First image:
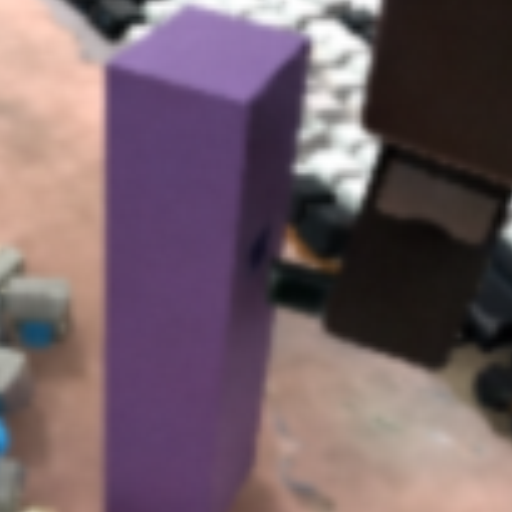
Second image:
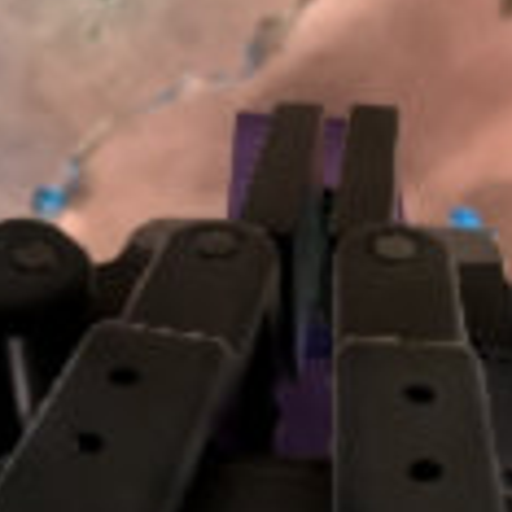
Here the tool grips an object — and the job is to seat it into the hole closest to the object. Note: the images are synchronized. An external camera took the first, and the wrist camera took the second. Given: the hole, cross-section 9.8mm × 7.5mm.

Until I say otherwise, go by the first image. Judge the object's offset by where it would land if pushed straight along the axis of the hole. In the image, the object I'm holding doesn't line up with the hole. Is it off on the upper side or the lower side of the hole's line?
lower

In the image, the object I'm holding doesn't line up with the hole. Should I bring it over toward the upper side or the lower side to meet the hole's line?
upper

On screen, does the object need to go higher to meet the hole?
Yes

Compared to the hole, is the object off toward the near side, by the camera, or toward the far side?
Toward the far side, 2.6 mm.
